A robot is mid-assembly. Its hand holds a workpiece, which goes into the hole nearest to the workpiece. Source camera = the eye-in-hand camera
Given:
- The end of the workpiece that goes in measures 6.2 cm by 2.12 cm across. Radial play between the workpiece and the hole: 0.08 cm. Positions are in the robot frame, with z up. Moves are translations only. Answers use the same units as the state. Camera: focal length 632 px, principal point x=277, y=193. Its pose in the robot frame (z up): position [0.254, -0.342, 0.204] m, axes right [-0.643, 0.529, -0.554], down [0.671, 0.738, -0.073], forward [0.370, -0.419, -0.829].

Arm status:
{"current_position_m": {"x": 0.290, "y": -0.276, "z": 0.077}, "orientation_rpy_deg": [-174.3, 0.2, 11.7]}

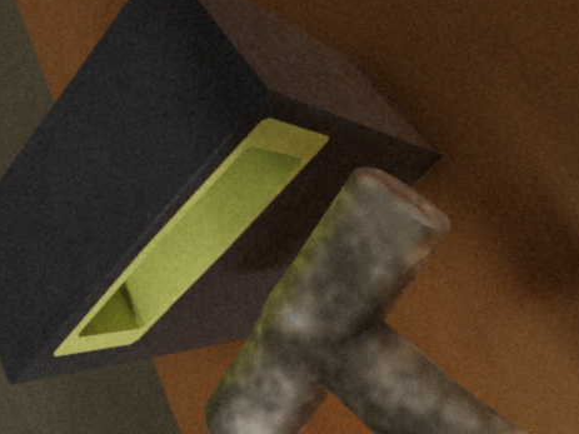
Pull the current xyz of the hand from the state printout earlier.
{"x": 0.290, "y": -0.276, "z": 0.077}
